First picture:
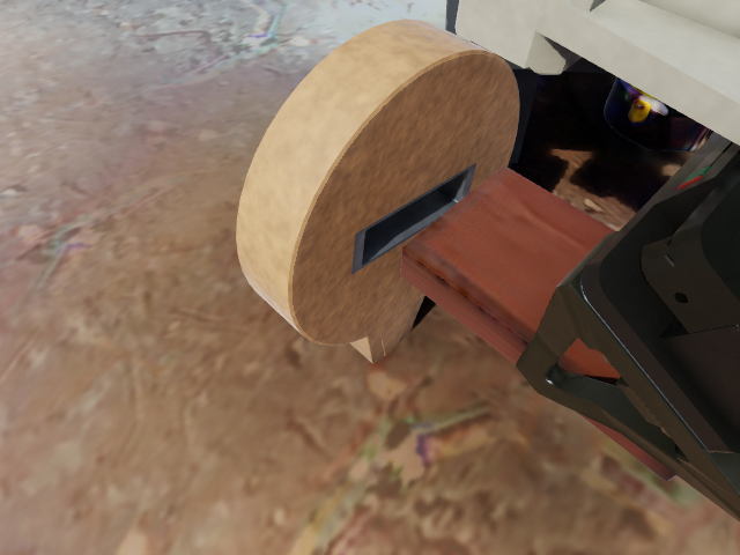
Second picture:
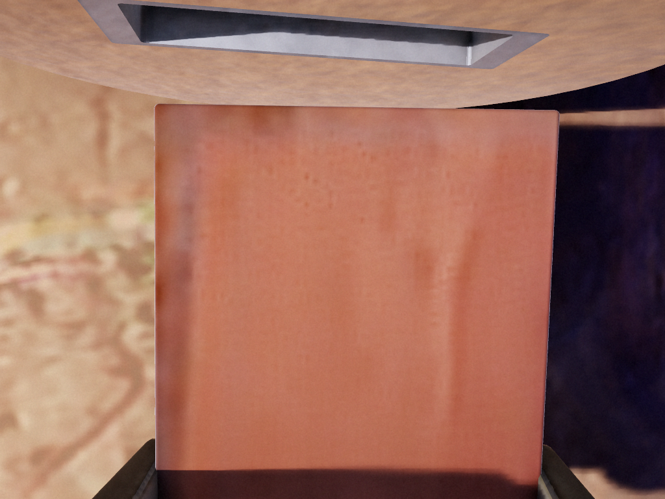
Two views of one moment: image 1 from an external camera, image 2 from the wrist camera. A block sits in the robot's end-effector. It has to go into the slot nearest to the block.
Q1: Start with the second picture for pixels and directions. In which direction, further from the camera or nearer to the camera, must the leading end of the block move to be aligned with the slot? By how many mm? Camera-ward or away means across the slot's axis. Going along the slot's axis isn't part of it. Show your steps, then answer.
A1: The second picture: leading end at (354, 115), slot at (319, 38)
The first picture: leading end at (453, 219), slot at (417, 215)
Let g be the gap along the axis, d the offset away from the second picture's camera, and s the offset to the right in the second picture
s ≈ 6.2 mm
In the second picture it looks 11.9 mm out along the axis: 0.95 g + 0.3 d - 0.01 s = 11.9
In the first picture it looks -7.0 mm across the axis (down is positive): 0.59 d - 0.81 s = -7.0
Solving: g = 13.7 mm, d = -3.4 mm
Final answer: further, 3.4 mm

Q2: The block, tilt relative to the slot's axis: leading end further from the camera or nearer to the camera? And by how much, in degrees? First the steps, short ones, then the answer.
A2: If it were straight, the block would be seen about 80° from end-on
It's seen about 80° from end-on
Its rear end leans 80 - 80 = 0°
Final answer: 0°

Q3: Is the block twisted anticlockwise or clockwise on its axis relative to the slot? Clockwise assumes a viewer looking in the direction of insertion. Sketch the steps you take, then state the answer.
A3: Across its leading end, its midline runs from (171, 112) to (540, 118)
Matched to the slot, that would run from (163, 107) to (526, 123)
So it's rolled about 10° anticlockwise
Final answer: anticlockwise
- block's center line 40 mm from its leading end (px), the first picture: (535, 274)
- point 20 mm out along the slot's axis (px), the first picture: (454, 241)
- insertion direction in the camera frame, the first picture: [-0.70, -0.56, 0.45]
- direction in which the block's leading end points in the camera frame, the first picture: [-0.70, -0.56, 0.43]
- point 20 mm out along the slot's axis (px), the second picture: (317, 155)
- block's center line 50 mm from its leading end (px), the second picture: (347, 406)
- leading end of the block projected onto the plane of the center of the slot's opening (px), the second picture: (356, 33)
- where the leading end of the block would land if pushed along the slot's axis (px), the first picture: (428, 202)

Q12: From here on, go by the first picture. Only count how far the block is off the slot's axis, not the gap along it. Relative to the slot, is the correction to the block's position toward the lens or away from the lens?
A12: Toward the lens

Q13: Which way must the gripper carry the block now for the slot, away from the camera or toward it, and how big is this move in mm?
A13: Toward the camera, 1.1 mm.
